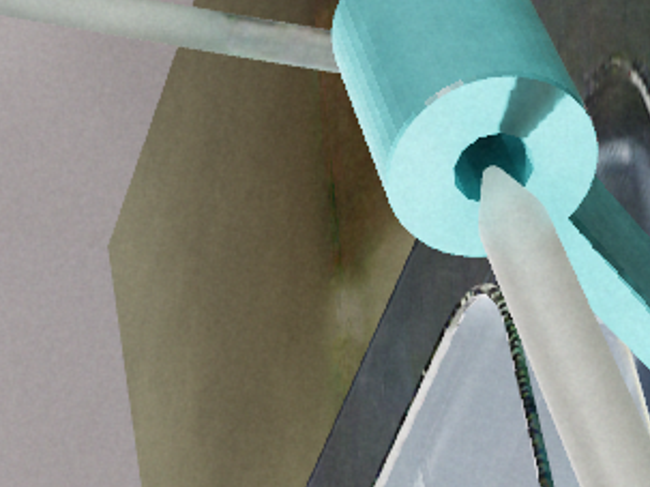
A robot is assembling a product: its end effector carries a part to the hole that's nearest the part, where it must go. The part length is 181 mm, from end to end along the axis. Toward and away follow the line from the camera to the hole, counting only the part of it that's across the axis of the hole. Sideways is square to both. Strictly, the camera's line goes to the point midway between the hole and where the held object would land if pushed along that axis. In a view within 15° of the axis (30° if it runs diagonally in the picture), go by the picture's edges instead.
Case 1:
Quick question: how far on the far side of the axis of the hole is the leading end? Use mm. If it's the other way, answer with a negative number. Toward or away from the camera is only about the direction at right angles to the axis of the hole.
-0.3
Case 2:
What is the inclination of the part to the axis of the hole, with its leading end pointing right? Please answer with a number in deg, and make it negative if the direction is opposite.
1
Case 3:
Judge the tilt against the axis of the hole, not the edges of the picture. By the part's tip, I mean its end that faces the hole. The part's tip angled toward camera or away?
away
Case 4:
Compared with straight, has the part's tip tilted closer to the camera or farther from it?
Farther from the camera.
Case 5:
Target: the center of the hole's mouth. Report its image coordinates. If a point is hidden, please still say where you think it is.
[493, 168]
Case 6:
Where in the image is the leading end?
[492, 174]
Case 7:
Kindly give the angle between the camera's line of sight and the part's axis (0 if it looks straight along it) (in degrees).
31 degrees
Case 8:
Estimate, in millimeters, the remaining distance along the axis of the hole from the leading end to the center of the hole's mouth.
1.0 mm
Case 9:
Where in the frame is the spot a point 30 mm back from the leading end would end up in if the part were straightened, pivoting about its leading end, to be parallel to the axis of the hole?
[594, 404]
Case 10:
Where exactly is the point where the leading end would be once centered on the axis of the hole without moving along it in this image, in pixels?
[496, 175]
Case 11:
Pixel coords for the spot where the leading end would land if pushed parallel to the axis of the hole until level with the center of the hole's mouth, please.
[489, 167]
